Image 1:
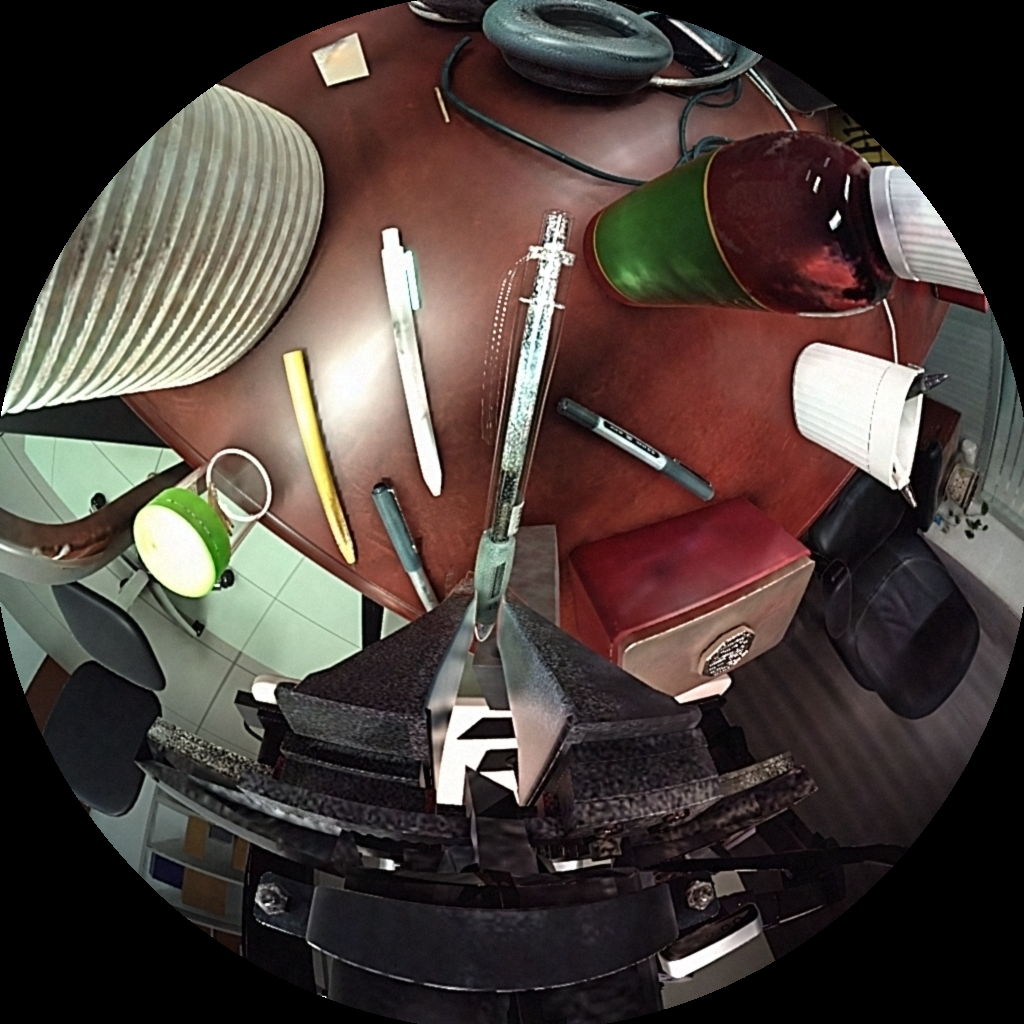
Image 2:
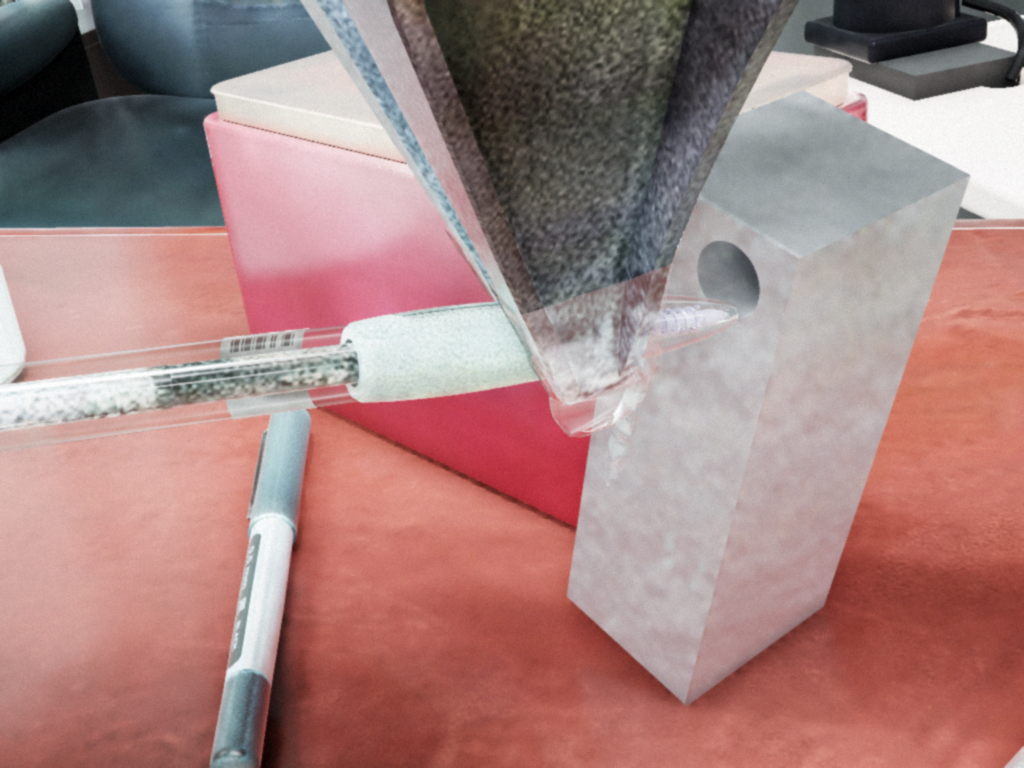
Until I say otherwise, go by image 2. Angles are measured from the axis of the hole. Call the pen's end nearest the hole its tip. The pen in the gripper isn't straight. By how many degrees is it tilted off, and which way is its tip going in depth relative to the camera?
8°, tip toward the camera
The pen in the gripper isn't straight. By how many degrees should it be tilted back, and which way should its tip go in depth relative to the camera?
8°, tip away from the camera
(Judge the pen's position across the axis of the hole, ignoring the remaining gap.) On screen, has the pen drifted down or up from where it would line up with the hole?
Down
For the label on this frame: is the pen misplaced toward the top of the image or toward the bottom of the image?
Bottom
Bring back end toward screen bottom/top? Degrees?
Toward screen bottom, 16°
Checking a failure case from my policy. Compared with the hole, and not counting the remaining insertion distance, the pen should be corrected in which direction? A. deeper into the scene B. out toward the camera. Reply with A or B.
A
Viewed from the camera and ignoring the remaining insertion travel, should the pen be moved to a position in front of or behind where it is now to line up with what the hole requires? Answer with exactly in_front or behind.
behind
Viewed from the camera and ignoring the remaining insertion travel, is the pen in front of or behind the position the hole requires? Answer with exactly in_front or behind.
in_front
